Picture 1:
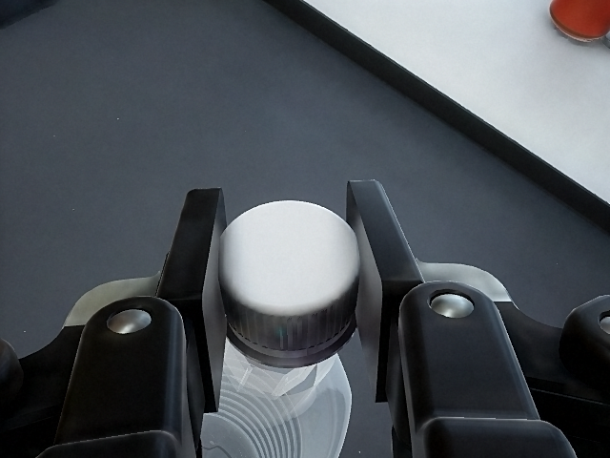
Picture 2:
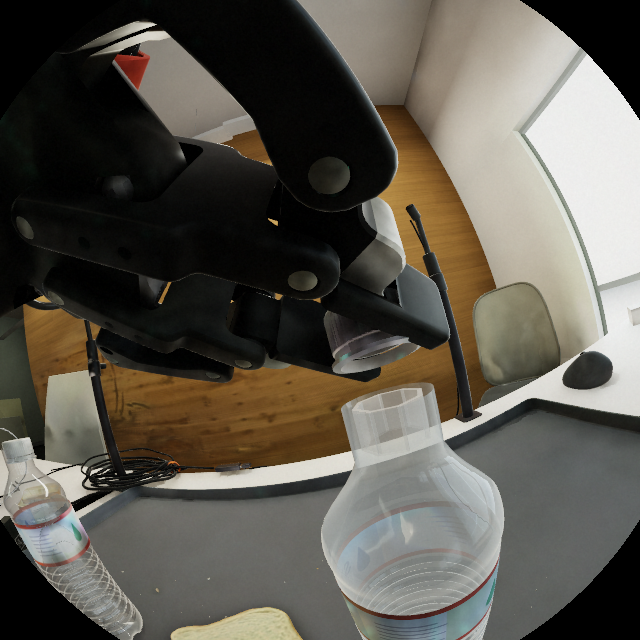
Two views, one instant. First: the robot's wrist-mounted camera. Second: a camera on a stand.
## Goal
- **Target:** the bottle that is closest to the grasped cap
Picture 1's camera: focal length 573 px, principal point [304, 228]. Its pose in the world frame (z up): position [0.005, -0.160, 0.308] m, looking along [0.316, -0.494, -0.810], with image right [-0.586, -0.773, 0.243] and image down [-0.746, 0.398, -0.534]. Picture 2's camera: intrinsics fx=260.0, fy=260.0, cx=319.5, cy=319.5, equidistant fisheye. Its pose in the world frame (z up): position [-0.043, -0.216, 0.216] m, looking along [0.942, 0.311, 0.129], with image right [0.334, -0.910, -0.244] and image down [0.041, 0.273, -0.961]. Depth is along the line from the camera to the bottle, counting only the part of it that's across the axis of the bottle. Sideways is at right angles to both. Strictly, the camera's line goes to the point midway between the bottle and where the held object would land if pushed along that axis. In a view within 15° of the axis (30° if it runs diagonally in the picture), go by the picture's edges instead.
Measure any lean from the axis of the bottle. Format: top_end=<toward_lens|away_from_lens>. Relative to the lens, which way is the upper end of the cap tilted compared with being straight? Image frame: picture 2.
top_end=away_from_lens
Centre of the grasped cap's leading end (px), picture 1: [289, 305]
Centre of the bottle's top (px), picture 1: [275, 331]
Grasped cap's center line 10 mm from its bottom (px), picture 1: [288, 273]
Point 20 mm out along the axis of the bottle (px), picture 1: [298, 287]
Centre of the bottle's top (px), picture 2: [387, 399]
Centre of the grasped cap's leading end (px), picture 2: [380, 359]
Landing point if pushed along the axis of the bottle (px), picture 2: [389, 398]
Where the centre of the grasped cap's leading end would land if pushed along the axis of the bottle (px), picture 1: [277, 329]
